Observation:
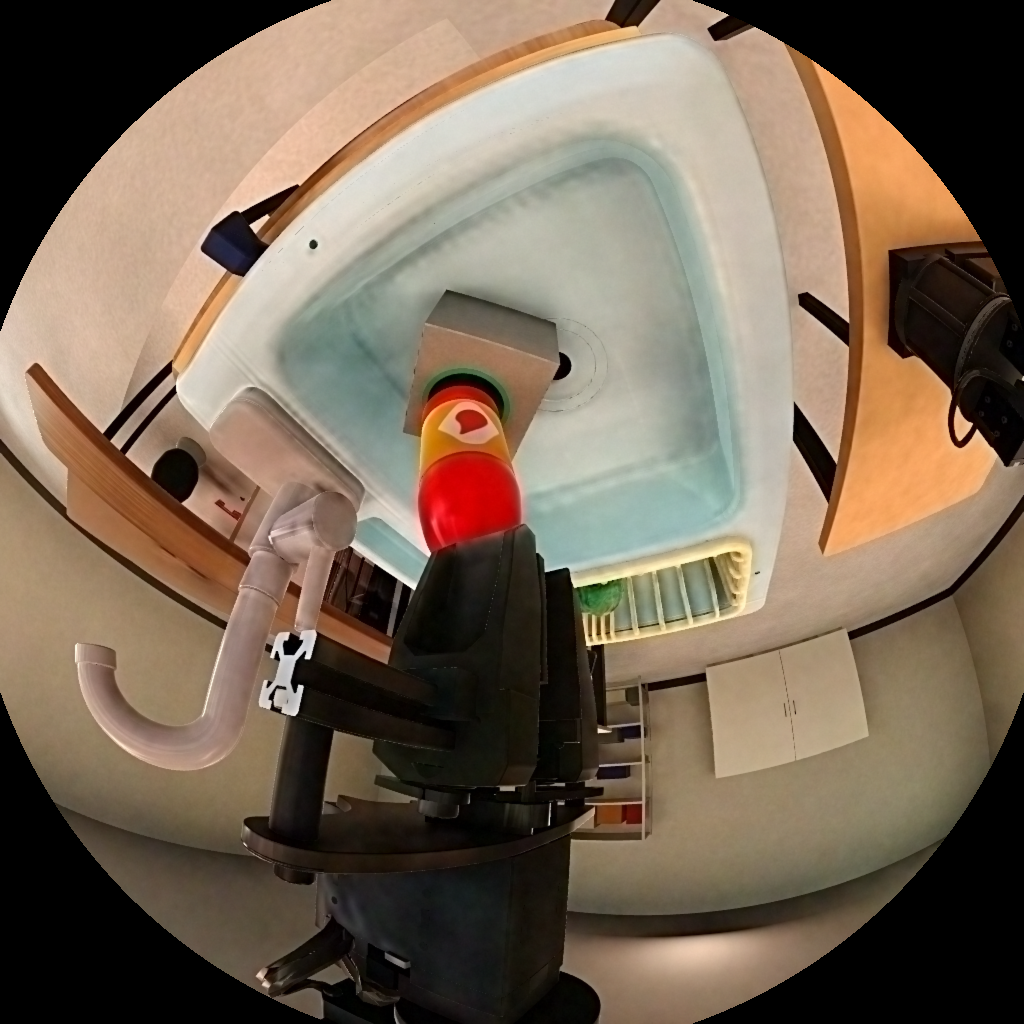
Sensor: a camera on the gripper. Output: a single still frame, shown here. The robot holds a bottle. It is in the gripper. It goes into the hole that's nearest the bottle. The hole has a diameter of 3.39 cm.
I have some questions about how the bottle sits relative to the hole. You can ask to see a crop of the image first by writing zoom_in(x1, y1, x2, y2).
zoom_in(310, 310, 570, 570)
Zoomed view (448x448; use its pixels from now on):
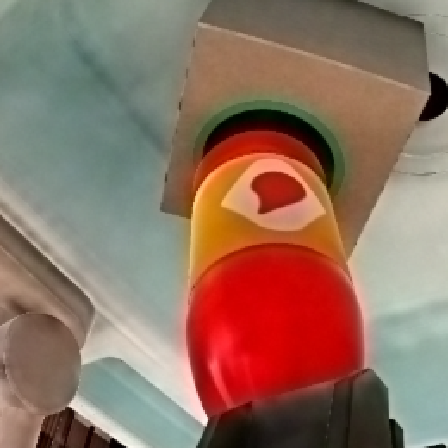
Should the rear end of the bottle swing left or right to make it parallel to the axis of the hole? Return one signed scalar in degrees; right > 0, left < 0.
-9.8
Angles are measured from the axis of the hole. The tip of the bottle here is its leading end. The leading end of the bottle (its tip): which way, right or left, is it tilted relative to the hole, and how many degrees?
Left, 9.8°
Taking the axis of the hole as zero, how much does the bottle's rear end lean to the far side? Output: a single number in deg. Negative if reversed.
-10.4
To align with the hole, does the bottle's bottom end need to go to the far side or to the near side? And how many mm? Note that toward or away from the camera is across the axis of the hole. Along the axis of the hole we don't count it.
4 mm to the near side
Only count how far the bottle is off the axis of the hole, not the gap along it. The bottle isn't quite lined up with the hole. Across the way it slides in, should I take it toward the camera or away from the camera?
toward
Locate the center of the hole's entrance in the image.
(267, 166)
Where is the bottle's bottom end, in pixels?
(259, 187)
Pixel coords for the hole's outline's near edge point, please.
(282, 111)
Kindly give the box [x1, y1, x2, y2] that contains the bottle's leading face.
[193, 127, 324, 241]
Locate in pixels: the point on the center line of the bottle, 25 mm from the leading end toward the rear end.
(264, 243)
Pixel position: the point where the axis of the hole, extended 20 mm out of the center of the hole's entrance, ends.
(255, 216)
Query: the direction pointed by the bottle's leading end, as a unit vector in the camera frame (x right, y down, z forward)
[-0.16, -0.69, 0.70]
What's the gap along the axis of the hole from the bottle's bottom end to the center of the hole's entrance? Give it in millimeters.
5 mm
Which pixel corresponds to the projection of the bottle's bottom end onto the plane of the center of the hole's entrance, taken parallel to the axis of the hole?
(262, 176)
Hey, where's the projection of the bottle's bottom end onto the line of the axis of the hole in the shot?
(264, 177)
